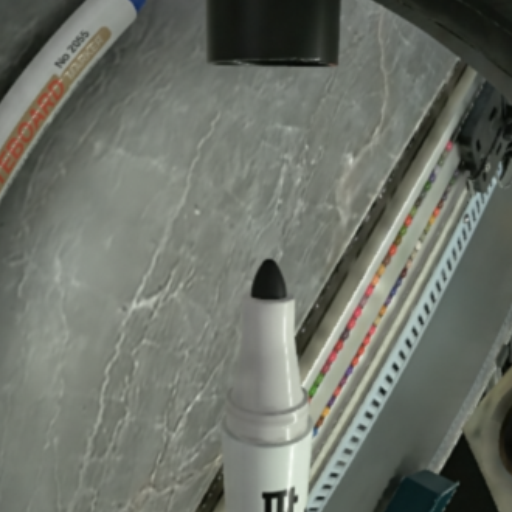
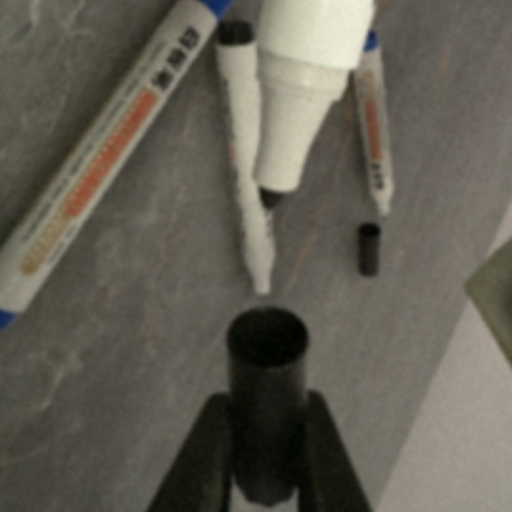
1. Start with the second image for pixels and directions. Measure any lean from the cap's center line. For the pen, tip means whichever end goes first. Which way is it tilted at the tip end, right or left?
left
